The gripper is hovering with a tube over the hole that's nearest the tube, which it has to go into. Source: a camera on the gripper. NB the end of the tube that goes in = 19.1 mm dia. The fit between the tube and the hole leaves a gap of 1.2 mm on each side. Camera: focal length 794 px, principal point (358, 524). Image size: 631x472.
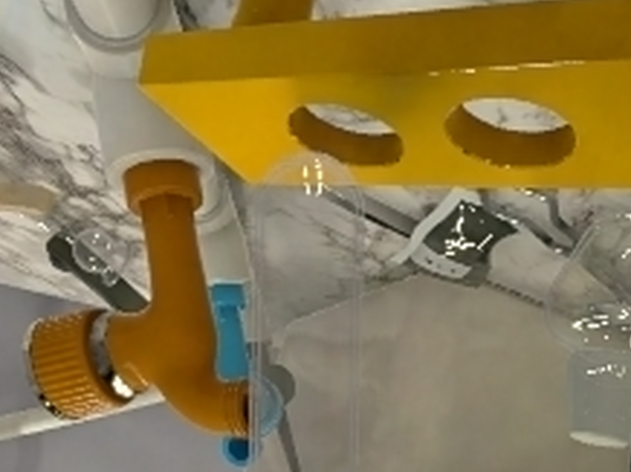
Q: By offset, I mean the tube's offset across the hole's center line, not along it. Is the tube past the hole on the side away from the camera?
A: No
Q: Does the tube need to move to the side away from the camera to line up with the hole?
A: Yes
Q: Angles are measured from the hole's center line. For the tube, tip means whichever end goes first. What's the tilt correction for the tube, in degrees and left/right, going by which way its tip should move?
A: 10.9° right
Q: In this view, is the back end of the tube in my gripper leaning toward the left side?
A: No
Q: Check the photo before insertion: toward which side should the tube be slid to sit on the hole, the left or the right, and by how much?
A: The right, 5.4 mm
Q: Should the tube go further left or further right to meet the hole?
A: right
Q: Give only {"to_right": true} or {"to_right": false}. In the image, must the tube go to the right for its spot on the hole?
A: {"to_right": true}
